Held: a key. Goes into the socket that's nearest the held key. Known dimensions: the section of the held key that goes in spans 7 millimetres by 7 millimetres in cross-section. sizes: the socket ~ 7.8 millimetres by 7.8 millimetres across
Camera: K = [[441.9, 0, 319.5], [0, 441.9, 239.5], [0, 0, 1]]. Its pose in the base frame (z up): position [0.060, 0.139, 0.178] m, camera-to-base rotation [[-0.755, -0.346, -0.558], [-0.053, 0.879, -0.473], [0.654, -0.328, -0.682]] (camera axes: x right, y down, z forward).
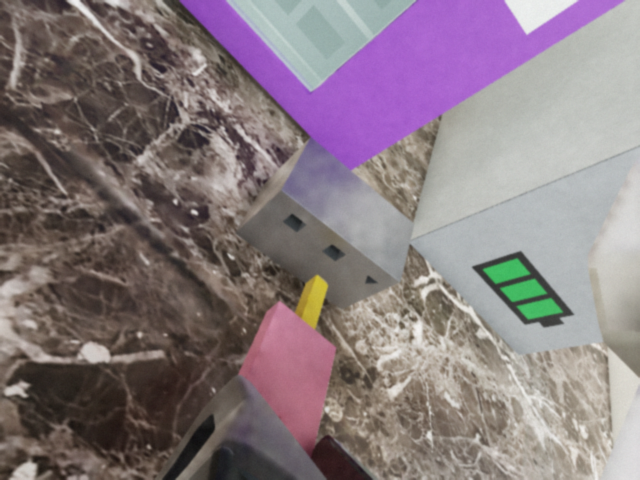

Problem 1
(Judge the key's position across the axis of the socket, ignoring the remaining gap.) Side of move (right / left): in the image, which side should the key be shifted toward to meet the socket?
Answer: Right
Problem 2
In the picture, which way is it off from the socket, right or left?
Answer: left
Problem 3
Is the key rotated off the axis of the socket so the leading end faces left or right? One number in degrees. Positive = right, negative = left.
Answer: -2
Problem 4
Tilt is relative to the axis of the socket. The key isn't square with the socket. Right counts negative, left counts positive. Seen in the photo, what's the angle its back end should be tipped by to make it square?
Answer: 2°
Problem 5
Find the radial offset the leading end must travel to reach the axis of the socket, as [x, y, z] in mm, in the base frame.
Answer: [1.0, -0.4, 5.5]
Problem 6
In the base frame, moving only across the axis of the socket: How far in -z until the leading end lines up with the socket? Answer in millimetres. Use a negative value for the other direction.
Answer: -5.5
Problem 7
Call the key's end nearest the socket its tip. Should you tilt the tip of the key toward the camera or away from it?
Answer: toward
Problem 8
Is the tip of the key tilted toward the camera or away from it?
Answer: away
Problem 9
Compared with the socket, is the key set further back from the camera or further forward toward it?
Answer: Further back
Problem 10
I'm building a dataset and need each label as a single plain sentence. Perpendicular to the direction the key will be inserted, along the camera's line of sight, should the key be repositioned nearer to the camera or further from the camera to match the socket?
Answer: It should be repositioned nearer to the camera.
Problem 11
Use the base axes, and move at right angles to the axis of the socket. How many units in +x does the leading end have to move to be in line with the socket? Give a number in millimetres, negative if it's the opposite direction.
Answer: 1.0
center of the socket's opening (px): [333, 252]
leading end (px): [318, 280]
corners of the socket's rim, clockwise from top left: [321, 251], [332, 244], [346, 254], [335, 261]
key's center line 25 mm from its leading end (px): [305, 318]
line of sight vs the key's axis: 37°
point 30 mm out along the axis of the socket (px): [312, 309]
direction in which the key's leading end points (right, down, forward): [0.19, -0.50, 0.85]
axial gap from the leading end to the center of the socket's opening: 12.9 mm
